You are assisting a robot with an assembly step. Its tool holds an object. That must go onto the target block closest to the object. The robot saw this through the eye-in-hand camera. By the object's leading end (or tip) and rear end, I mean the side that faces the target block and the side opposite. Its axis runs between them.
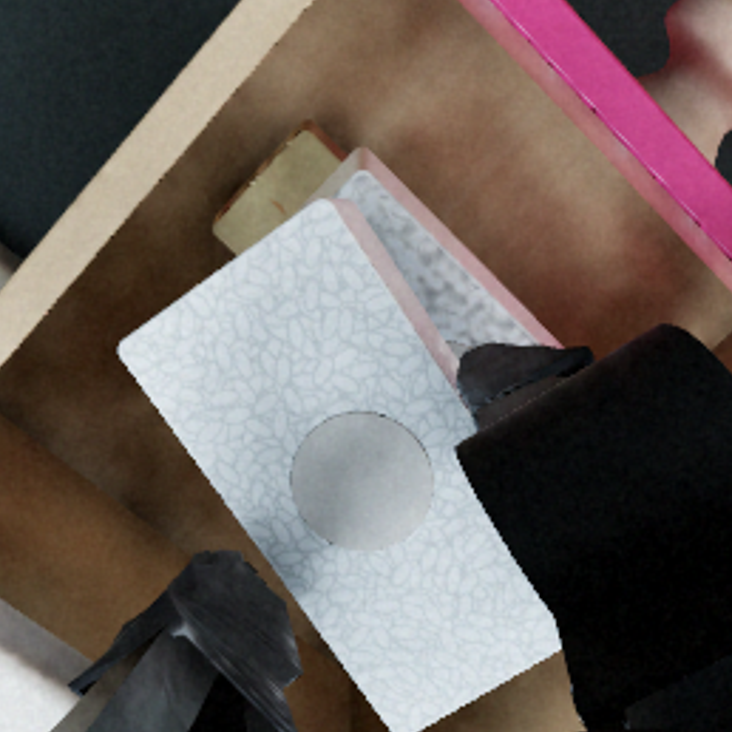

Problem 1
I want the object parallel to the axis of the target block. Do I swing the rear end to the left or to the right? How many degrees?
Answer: Right, 7°
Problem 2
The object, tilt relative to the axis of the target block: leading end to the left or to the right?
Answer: Right
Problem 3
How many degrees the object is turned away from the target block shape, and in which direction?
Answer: 11° clockwise
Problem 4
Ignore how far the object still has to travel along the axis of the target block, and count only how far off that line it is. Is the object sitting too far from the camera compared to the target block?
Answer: Yes
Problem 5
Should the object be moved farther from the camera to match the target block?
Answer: No
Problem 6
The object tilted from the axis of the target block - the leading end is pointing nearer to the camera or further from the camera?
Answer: Further
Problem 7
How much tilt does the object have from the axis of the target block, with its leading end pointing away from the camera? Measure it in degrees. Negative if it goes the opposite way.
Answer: +13
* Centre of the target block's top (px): (441, 403)
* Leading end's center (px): (381, 454)
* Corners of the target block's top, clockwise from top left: (362, 163), (663, 466), (506, 600), (199, 335)
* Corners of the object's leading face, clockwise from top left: (158, 329), (350, 194), (599, 576), (410, 687)
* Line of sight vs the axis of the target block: 22°
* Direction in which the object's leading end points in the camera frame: [0.08, -0.26, 0.96]
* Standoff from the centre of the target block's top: 9.3 mm
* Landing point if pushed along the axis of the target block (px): (380, 431)
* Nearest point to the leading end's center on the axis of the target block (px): (445, 425)
